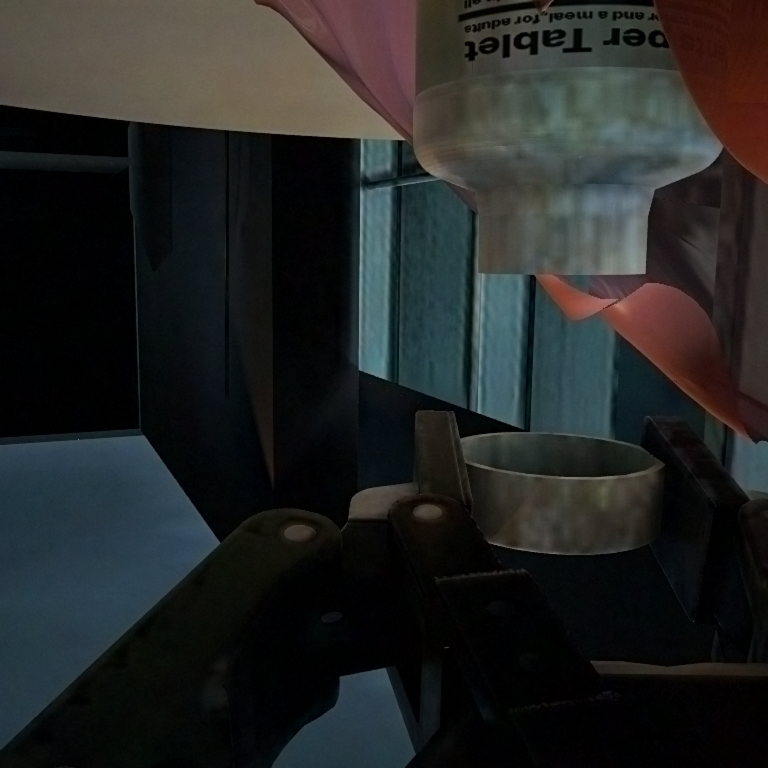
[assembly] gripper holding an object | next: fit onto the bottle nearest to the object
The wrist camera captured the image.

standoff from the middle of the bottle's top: 0.033 m
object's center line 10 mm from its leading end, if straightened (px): [551, 505]
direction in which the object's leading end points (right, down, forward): [0.02, -0.99, -0.14]
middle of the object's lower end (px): [553, 452]
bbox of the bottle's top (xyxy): [479, 271, 644, 274]
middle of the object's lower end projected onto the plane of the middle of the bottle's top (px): [558, 274]
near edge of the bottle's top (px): [560, 274]
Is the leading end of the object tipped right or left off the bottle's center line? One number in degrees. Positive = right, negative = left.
1
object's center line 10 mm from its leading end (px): [550, 505]
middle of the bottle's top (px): [560, 273]
